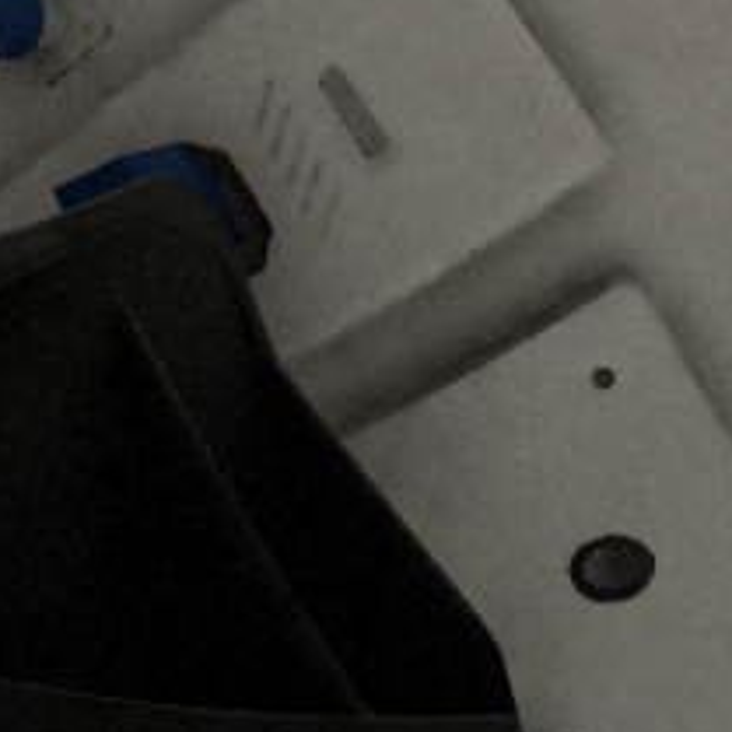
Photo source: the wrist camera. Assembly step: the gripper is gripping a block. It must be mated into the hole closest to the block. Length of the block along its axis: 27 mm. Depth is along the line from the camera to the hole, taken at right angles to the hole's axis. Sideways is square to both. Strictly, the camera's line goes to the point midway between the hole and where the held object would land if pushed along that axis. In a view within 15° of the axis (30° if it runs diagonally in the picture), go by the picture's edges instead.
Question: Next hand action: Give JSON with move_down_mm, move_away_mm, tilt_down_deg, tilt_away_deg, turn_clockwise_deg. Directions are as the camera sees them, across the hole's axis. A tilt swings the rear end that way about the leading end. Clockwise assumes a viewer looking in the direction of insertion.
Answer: {"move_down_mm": 0.6, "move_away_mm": -0.1, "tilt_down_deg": -1, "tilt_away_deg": 1, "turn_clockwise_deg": 0}
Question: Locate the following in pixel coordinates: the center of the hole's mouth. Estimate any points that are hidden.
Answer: (212, 213)
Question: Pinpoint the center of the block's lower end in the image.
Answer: (206, 212)
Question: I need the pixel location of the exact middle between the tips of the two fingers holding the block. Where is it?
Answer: (143, 221)
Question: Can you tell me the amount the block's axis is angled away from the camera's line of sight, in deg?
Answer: 27 degrees
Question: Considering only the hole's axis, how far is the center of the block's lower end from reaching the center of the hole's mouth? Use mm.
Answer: 1.4 mm
